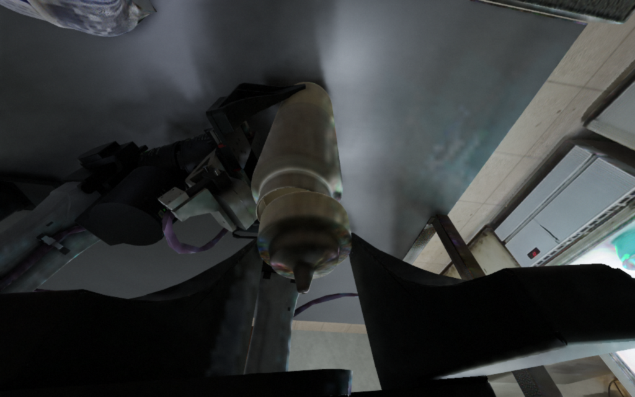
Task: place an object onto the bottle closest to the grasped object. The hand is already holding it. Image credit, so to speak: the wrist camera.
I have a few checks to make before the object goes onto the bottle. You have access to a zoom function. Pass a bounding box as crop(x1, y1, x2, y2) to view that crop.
crop(210, 160, 400, 350)
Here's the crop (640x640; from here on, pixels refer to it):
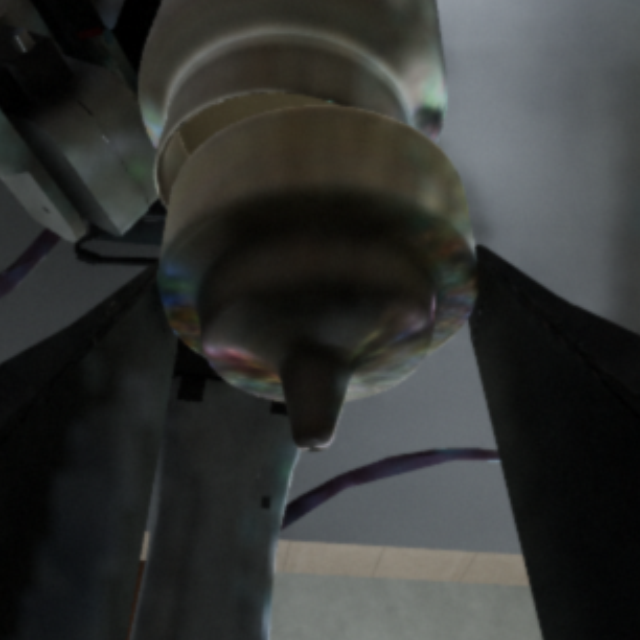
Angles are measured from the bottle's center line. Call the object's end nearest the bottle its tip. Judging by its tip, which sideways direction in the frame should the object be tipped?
Right
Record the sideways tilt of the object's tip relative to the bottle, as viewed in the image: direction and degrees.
Left, 3°
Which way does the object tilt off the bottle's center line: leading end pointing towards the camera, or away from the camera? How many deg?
0°
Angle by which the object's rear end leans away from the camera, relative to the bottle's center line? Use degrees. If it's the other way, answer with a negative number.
0
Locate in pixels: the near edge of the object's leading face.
[332, 102]
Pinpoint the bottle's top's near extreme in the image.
[291, 87]
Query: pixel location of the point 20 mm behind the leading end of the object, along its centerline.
[320, 298]
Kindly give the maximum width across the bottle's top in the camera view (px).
260
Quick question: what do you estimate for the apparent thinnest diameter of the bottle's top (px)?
182
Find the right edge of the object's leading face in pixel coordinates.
[462, 221]
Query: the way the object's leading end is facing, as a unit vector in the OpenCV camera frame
[-0.05, -0.66, 0.75]
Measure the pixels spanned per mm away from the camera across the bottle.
3.4
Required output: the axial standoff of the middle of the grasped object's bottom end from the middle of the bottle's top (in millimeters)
4.7
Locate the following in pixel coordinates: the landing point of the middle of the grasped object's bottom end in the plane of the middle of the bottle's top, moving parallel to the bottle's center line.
[320, 198]
